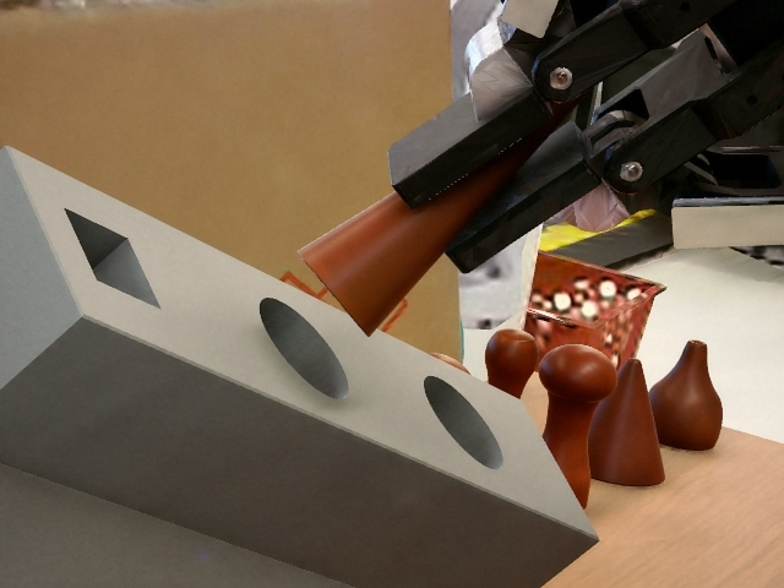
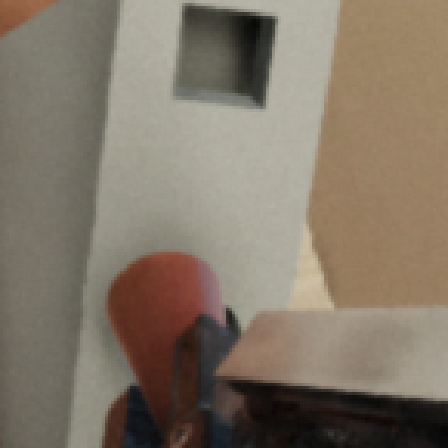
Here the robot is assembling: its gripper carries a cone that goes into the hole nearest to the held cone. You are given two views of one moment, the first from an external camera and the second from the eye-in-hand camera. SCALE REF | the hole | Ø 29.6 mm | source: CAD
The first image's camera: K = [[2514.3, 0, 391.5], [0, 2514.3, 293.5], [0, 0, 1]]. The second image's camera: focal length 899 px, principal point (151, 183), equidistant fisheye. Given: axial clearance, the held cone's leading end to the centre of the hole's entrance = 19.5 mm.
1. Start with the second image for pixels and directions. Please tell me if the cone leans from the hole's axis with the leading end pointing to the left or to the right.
left
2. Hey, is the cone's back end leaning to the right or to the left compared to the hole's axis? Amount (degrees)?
right, 6.7°
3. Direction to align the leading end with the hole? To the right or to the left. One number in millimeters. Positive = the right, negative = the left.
2.8
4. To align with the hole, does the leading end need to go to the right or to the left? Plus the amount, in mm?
right, 2.8 mm
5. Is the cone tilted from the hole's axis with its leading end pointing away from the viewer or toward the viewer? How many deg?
toward, 17.1°
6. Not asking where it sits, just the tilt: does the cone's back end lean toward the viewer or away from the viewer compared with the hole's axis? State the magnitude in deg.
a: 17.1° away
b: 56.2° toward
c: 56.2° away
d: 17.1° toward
a
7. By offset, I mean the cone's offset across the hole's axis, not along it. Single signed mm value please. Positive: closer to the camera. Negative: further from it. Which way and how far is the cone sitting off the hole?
18.8
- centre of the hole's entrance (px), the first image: (304, 348)
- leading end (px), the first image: (332, 294)
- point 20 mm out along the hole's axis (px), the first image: (367, 294)
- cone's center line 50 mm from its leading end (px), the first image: (505, 149)
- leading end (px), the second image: (164, 301)
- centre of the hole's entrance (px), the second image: (181, 347)
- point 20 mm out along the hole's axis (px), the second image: (184, 382)
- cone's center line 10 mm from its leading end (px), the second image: (172, 330)
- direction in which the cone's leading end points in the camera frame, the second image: [-0.15, -0.47, 0.87]
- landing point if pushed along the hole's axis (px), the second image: (163, 273)
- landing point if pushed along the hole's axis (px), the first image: (269, 349)
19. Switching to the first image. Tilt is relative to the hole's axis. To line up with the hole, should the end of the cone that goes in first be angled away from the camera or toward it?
away
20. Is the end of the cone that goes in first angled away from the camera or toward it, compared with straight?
toward
